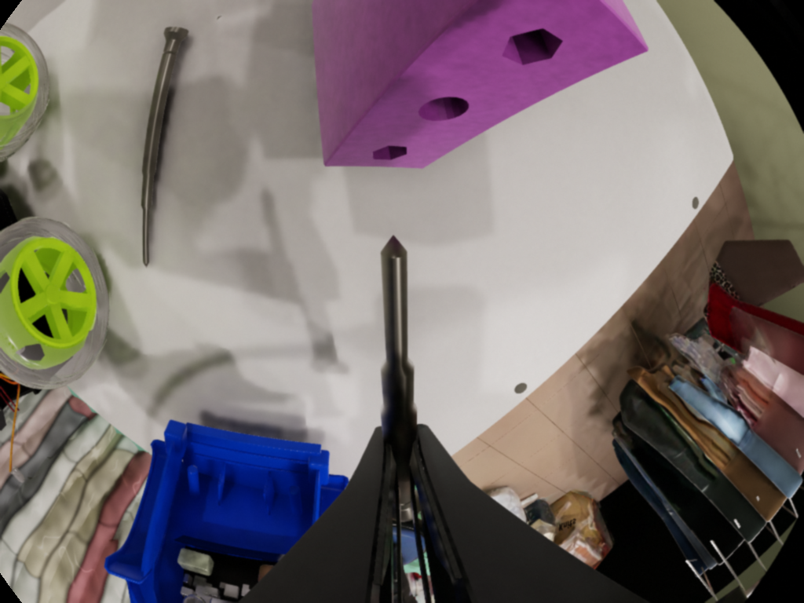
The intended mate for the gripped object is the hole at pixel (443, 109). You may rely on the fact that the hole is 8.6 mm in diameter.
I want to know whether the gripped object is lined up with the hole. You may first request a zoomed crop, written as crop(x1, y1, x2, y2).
crop(150, 0, 570, 420)
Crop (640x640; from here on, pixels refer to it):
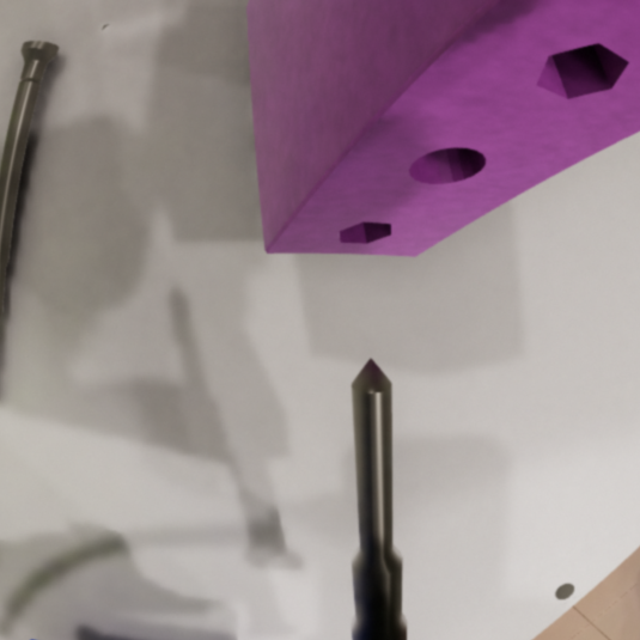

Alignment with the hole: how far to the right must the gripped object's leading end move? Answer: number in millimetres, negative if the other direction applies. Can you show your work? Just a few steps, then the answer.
Leading end at (370, 357), hole at (447, 166)
Gap along the axis ≈ 20.2 mm
Pushed straight in, it lands at (345, 188)
Its miss has a component of 105.1 px to the left
Scale that way ≈ 8.91 px/mm
Offset = 105.1 / 8.91 = 11.8 mm
Answer: 11.8

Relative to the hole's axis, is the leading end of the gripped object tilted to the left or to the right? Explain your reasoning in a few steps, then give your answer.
Leading end at (370, 357)
30 mm back along its center line: (376, 561)
If it were straight, that would be at (410, 625)
The difference has a component of 38.9 px to the left
At about 7.87 px/mm, that's 38.9 / 7.87 = 4.9 mm
Its tail end leans asin(4.9 / 30) = 9° that way, so its leading end points to the right
Answer: Right

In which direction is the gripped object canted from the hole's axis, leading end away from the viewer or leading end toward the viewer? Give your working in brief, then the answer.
If it were straight, the gripped object would be seen about 82° from end-on
It's seen about 112° from end-on
Its tail end leans 112 - 82 = 30° away from the viewer, so its leading end points toward the viewer
Answer: Toward

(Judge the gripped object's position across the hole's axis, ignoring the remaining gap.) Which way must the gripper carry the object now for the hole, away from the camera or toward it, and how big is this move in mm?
Toward the camera, 1.3 mm.
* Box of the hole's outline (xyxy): [409, 147, 485, 184]
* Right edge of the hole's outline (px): (486, 162)
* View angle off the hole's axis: 62°
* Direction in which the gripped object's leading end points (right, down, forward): [-0.01, -0.84, -0.55]
